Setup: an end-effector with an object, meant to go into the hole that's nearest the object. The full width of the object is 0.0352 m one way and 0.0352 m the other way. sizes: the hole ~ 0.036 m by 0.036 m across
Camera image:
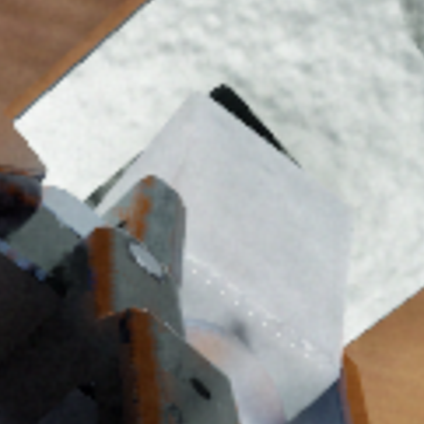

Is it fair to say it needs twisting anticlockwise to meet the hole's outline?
No
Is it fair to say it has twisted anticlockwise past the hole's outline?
Yes
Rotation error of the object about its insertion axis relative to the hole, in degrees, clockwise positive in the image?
-11
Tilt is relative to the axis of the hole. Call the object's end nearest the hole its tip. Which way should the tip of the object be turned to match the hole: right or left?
Left
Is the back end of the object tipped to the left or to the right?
left
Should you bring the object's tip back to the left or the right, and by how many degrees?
The left, 5°
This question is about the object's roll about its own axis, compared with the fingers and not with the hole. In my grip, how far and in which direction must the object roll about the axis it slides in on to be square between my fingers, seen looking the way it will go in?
6° clockwise
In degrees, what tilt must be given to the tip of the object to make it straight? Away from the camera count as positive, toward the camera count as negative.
+2°
